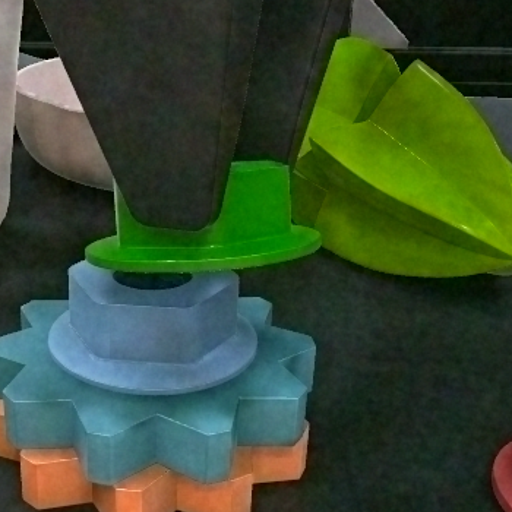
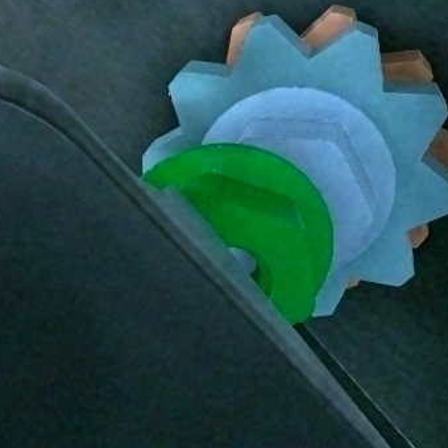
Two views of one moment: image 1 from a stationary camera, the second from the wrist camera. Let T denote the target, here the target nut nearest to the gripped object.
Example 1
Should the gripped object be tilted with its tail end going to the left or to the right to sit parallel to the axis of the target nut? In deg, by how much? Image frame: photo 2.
14 degrees left

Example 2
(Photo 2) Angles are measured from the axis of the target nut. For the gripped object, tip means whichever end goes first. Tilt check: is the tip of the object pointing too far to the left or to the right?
left

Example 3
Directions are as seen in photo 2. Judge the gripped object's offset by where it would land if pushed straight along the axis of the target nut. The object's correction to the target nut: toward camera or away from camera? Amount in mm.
Toward camera, 6 mm.

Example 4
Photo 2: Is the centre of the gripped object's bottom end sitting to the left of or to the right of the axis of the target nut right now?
Left

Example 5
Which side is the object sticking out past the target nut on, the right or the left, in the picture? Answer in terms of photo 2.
left
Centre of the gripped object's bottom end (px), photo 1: (201, 252)
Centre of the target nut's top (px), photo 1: (153, 272)
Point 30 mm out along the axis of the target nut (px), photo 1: (154, 80)
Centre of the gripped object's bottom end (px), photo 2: (221, 246)
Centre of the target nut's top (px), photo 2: (283, 212)
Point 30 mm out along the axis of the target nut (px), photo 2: (257, 308)
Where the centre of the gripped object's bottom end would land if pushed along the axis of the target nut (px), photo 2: (227, 230)
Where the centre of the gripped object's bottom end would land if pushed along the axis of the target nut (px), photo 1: (200, 289)
